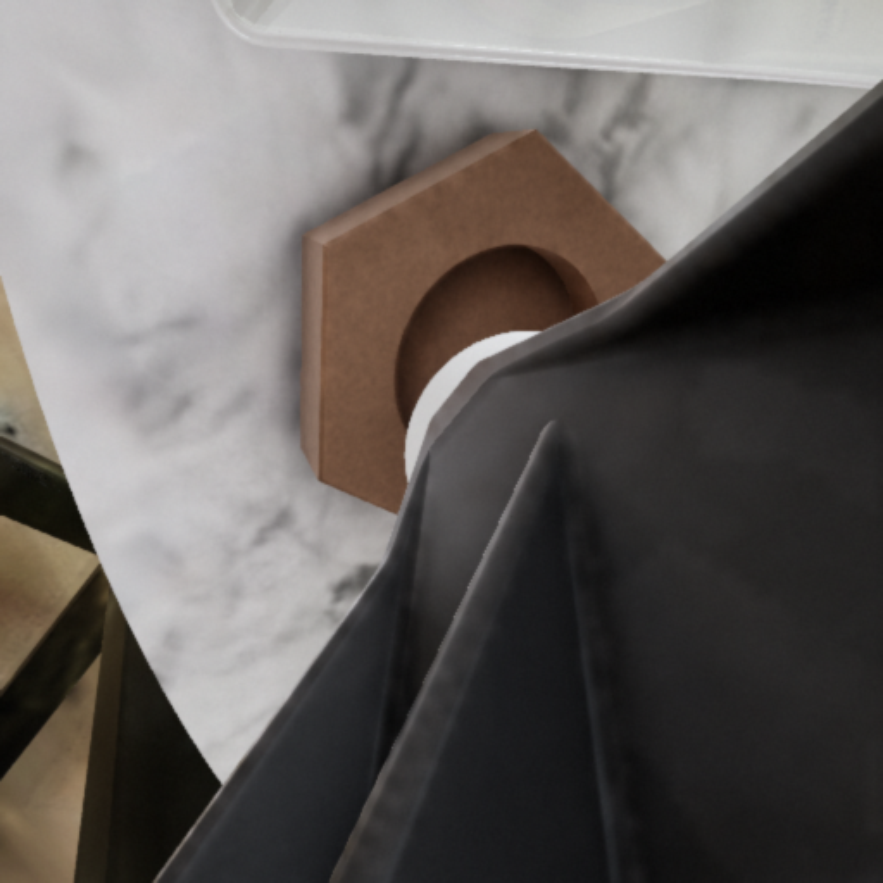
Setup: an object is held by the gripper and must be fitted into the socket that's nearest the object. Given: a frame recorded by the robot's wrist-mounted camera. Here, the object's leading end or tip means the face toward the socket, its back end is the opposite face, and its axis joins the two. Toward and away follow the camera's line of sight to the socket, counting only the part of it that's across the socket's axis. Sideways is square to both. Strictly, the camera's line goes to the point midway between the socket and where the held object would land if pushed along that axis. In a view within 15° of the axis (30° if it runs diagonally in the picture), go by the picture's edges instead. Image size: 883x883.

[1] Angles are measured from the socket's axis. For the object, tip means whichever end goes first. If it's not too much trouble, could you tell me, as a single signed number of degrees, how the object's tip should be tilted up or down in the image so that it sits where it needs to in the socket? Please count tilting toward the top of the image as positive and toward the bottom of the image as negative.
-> +2°
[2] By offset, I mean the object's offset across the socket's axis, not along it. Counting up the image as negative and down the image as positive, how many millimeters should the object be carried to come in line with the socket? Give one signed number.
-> -11.8 mm
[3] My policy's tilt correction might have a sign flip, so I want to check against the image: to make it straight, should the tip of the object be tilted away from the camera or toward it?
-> The tip should be tilted toward the camera.
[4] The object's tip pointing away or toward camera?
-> away
